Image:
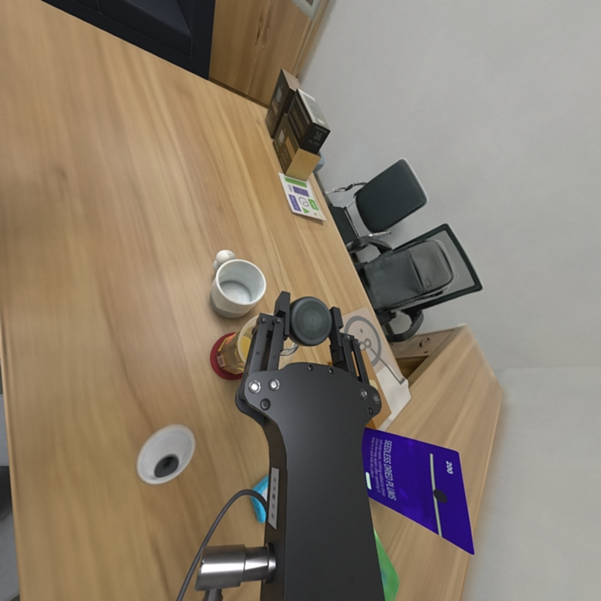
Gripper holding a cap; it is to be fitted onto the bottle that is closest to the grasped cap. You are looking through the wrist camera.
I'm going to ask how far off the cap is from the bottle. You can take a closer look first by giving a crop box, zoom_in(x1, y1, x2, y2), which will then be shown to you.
zoom_in(250, 280, 360, 390)
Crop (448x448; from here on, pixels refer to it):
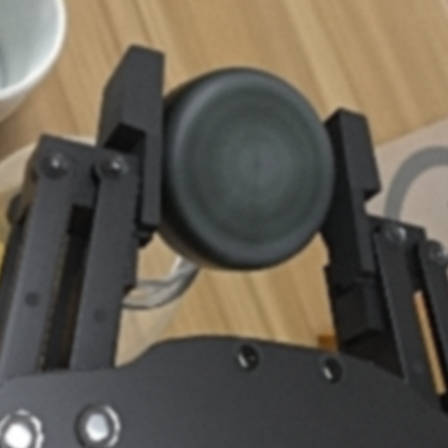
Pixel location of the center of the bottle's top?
[153, 215]
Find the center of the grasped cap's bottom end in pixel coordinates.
[226, 170]
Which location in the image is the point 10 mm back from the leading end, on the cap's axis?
[249, 166]
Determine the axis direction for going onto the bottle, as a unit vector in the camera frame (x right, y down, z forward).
[-0.52, 0.33, 0.79]
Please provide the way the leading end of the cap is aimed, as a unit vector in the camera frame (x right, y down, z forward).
[-0.44, 0.19, 0.88]
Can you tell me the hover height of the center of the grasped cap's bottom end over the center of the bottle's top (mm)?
37.2 mm
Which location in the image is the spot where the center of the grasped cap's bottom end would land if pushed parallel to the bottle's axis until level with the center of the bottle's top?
[146, 205]
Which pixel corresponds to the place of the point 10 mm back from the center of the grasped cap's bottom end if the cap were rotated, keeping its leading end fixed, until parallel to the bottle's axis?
[253, 158]
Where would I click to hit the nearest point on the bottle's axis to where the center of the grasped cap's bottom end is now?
[234, 181]
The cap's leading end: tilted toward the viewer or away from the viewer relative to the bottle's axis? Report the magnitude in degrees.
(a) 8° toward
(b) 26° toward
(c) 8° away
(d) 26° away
c
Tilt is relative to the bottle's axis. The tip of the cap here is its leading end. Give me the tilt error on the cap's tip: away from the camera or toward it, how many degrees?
Away from the camera, 8°
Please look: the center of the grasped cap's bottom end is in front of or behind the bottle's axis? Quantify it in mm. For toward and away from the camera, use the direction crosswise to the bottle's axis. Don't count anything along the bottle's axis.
In front, 0.8 mm
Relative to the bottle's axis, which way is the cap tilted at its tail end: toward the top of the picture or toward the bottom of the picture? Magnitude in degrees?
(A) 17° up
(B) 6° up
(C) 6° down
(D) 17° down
C
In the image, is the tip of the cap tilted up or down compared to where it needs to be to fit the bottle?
up
